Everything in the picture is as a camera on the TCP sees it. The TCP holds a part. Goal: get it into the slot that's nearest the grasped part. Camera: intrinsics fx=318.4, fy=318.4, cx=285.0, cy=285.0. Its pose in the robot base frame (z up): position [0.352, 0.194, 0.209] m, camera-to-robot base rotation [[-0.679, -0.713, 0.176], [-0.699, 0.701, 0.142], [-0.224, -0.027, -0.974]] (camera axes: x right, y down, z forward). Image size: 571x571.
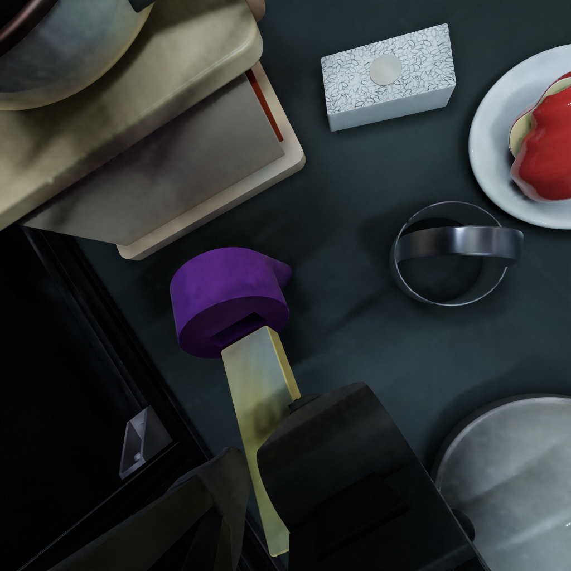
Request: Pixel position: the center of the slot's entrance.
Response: [236, 330]
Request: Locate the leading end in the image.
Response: [249, 340]
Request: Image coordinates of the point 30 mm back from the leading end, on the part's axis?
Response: [268, 403]
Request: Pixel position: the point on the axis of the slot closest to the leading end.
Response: [239, 340]
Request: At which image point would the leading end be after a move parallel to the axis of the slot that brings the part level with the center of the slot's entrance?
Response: [246, 331]
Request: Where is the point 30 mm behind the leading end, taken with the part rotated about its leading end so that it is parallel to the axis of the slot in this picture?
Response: [268, 403]
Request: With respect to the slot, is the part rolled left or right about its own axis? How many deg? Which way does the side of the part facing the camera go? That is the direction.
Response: 0°
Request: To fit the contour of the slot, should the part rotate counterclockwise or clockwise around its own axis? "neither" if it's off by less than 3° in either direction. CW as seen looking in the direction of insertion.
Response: neither
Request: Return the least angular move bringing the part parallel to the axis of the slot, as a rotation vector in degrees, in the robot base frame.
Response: [0, 0, 0]
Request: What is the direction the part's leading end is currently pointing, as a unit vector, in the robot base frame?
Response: [0.86, -0.22, -0.46]
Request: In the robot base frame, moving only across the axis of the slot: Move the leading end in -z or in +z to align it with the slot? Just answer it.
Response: +z
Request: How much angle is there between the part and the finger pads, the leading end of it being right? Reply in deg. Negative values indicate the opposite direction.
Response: 5
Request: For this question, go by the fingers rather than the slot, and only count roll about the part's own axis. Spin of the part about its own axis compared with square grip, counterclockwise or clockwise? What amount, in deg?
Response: counterclockwise, 5°
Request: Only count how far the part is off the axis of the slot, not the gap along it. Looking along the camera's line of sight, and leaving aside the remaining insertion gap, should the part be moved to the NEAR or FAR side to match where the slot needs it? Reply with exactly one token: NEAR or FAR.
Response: NEAR
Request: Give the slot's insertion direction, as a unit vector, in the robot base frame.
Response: [0.86, -0.23, -0.45]
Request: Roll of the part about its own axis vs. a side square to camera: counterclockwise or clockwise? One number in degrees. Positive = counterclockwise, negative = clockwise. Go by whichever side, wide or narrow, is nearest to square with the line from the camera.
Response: 24
